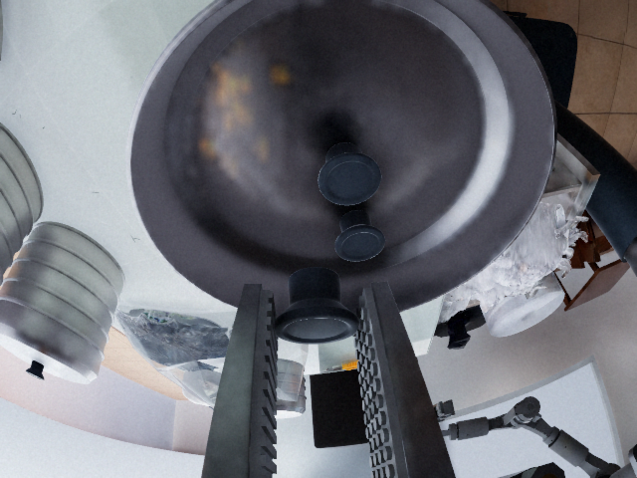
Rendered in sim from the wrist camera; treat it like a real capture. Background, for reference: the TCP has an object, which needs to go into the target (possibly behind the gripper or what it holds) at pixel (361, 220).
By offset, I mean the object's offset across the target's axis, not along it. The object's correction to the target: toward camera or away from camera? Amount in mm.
Toward camera, 5.0 mm.
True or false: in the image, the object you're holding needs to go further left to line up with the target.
False
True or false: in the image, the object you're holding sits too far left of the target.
True
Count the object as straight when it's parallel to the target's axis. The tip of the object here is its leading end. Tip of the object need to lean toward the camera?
No
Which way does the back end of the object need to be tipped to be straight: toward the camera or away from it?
The back end needs to be tipped toward the camera.
